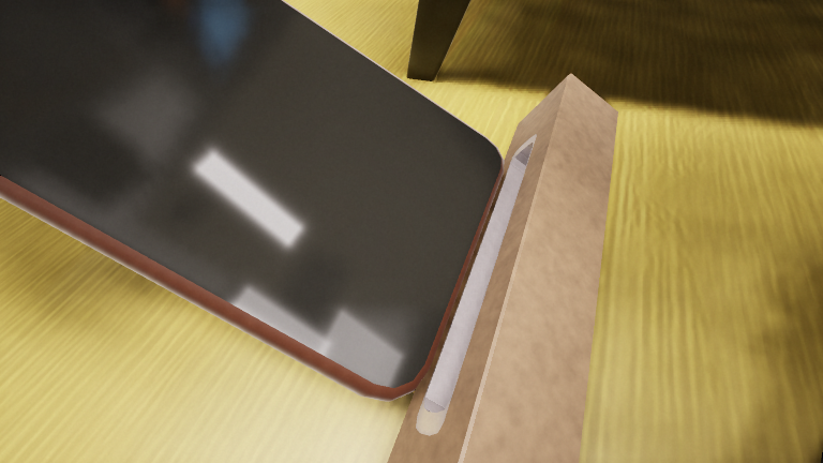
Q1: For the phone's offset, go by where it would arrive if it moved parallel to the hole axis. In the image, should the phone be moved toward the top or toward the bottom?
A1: Top
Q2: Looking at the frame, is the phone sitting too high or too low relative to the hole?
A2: Too low
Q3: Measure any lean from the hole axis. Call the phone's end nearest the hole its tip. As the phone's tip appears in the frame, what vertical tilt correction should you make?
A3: Tip tilted down
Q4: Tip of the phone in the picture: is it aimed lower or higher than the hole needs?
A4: higher
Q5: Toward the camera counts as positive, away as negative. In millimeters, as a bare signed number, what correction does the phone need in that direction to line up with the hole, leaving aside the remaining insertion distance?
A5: 1
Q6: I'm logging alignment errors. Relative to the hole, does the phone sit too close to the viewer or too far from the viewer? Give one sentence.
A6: It sits too far from the viewer.
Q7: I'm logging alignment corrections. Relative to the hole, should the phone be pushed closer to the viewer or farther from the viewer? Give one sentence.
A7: It should be pushed closer to the viewer.
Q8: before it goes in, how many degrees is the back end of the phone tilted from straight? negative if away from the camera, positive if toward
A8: -3°
